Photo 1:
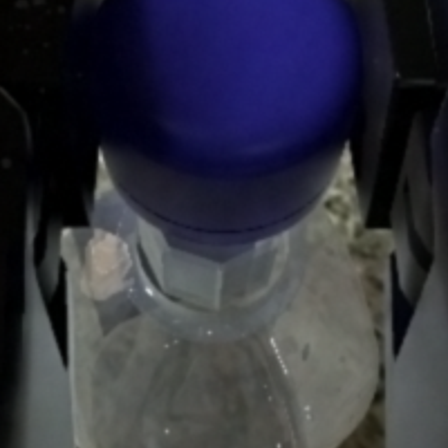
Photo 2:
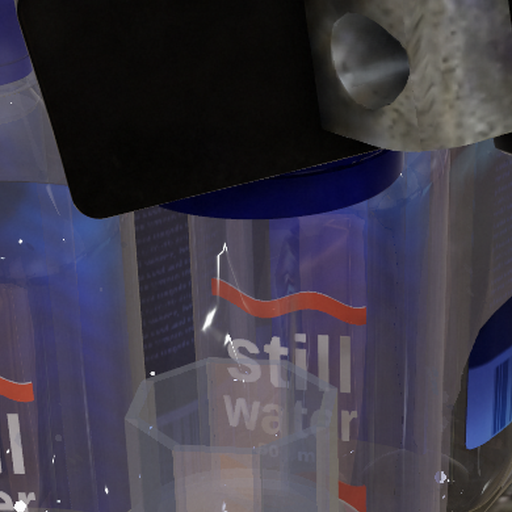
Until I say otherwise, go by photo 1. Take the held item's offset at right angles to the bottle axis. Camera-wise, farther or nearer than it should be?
Nearer
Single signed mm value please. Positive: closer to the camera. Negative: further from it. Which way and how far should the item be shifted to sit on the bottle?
-3.8
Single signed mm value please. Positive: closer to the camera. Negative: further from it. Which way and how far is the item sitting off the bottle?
3.8
